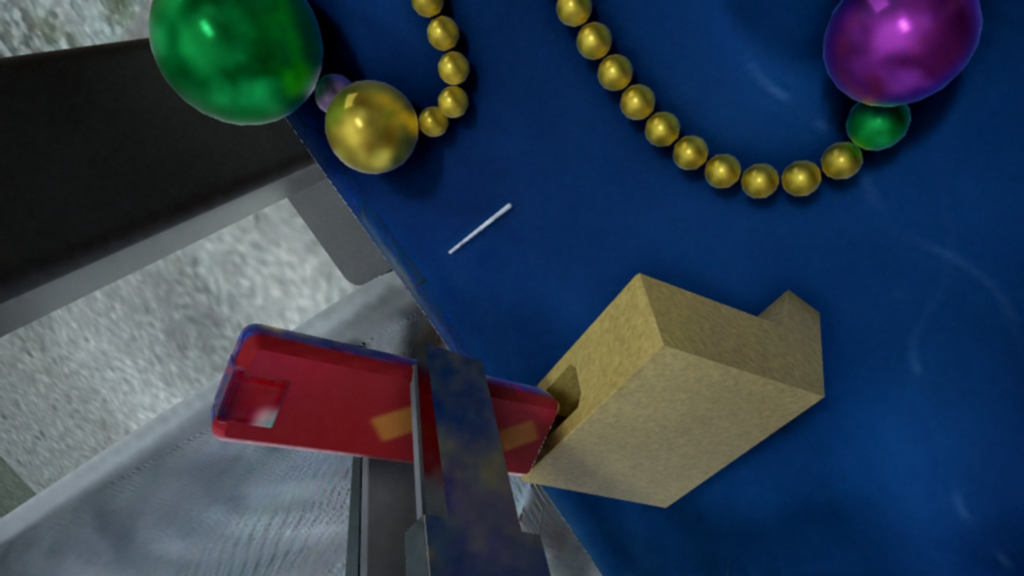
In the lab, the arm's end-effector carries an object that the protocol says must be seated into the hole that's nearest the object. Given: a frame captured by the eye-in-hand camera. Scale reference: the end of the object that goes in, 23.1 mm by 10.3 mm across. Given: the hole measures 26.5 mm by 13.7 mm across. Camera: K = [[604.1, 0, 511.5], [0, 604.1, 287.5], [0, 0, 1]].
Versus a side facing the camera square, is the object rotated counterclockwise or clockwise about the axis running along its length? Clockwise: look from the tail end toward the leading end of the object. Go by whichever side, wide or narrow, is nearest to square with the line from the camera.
Clockwise
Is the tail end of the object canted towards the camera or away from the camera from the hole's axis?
Towards
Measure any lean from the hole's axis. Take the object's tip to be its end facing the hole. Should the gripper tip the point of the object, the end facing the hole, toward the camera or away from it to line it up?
Toward the camera
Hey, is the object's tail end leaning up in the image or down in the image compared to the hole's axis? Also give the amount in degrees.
Down, 2°
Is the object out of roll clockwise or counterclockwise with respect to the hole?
Counterclockwise
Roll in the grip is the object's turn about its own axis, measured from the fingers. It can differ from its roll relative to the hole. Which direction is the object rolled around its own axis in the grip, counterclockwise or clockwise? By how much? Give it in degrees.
Counterclockwise, 25°
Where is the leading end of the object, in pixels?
(539, 433)
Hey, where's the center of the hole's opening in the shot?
(552, 407)
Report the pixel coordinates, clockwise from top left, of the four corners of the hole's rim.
(574, 359), (582, 402), (531, 454), (526, 412)
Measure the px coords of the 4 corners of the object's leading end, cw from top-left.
(547, 388), (565, 405), (530, 478), (514, 459)
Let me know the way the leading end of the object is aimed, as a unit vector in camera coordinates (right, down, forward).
[0.79, 0.27, 0.55]
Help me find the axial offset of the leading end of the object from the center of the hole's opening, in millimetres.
2.3 mm
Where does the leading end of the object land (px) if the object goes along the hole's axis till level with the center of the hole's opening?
(546, 434)
